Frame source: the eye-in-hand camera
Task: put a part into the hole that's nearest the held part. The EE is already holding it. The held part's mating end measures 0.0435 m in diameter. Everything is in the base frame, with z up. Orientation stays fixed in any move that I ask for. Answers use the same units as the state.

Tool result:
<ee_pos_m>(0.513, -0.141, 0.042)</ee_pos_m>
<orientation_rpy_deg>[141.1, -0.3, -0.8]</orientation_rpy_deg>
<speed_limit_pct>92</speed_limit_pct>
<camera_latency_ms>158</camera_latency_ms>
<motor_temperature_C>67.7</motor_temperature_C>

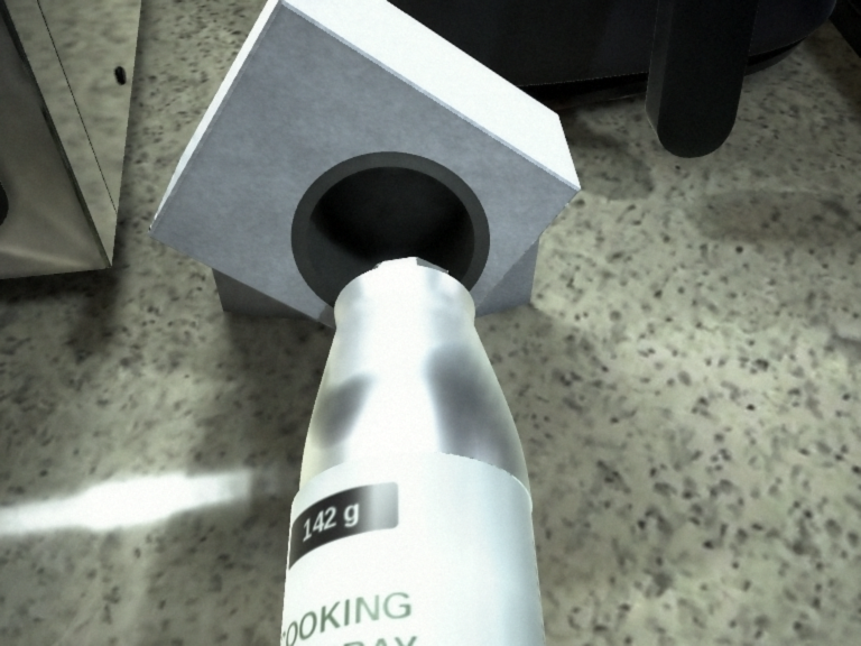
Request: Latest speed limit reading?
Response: 92%
